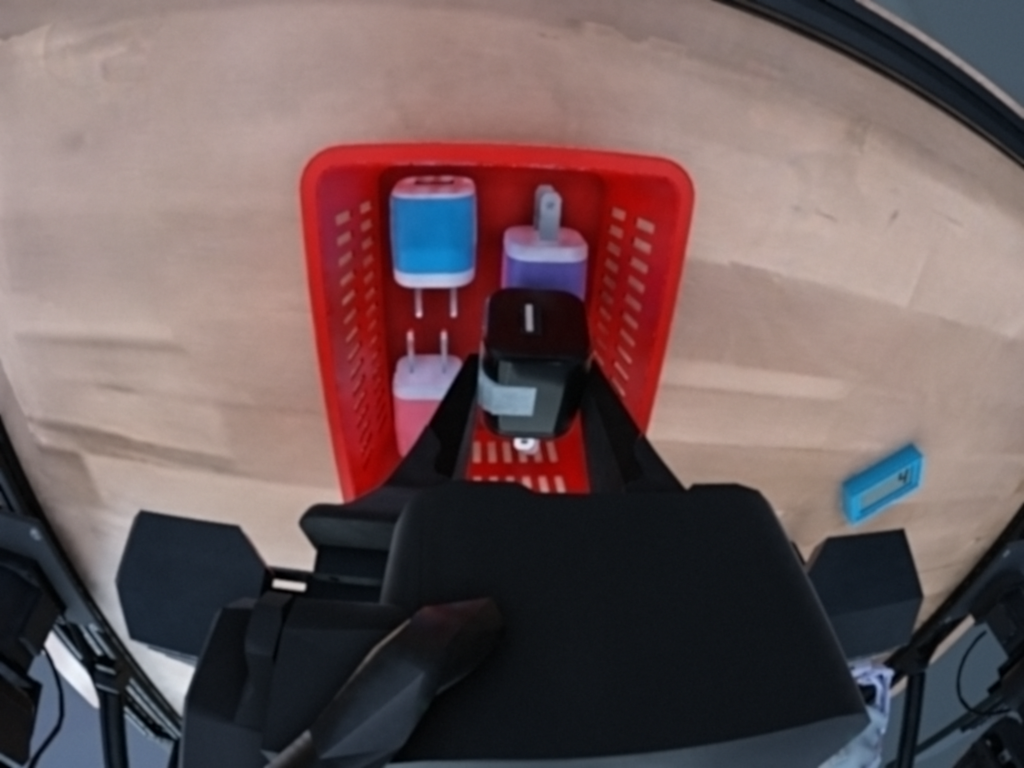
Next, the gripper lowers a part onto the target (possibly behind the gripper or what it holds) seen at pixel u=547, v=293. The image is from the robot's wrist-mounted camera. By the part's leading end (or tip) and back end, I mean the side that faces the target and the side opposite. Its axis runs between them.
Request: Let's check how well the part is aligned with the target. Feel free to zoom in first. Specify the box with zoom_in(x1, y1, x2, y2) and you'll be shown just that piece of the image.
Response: zoom_in(380, 230, 610, 460)
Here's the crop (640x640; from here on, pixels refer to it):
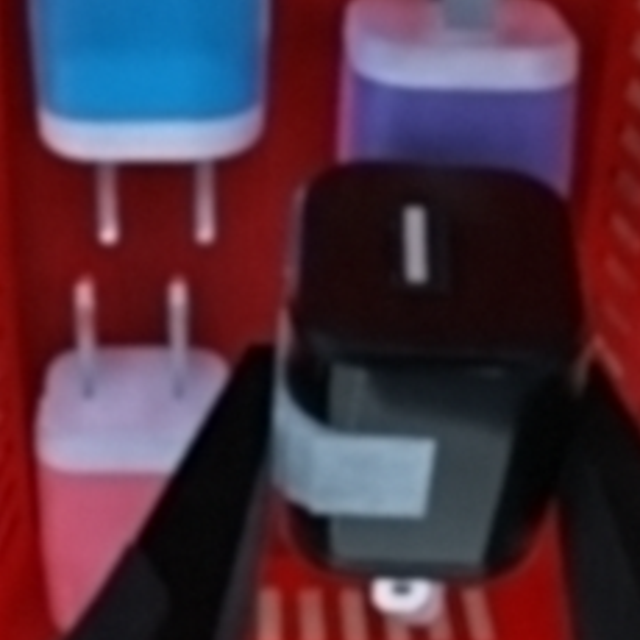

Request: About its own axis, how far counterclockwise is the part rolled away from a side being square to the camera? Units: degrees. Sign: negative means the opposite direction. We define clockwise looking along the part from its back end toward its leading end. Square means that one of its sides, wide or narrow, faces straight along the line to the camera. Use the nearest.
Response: -6

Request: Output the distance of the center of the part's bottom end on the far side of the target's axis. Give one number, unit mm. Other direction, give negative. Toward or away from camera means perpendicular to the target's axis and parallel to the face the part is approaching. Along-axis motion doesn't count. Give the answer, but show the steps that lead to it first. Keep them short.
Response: Leading end at (420, 277), target at (466, 177)
Gap along the axis ≈ 6.5 mm
Pushed straight on, it lands at (414, 253)
Its miss has a component of 58.6 px farther from the camera
Scale that way ≈ 7.44 px/mm
Offset = 58.6 / 7.44 = 7.9 mm
=> +7.9

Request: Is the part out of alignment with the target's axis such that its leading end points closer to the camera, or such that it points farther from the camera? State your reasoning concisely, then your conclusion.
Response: If it were straight, the part would be seen about 27° from end-on
It's seen about 42° from end-on
Its back end leans 42 - 27 = 15° farther from the camera, so its leading end points closer to the camera
=> closer

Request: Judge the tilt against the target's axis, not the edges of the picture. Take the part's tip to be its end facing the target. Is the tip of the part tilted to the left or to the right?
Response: The tip is tilted to the right.

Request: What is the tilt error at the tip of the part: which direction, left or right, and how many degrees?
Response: Right, 8°

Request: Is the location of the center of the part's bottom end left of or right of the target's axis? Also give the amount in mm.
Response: 8.6 mm left

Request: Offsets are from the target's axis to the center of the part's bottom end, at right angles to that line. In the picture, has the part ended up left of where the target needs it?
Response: Yes

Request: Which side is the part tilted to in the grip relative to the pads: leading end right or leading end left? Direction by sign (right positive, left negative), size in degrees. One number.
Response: 0

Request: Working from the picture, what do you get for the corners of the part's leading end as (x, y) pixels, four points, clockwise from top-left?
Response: (326, 148), (542, 160), (500, 388), (314, 379)

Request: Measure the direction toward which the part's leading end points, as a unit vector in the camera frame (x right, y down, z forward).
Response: [0.00, -0.75, 0.66]
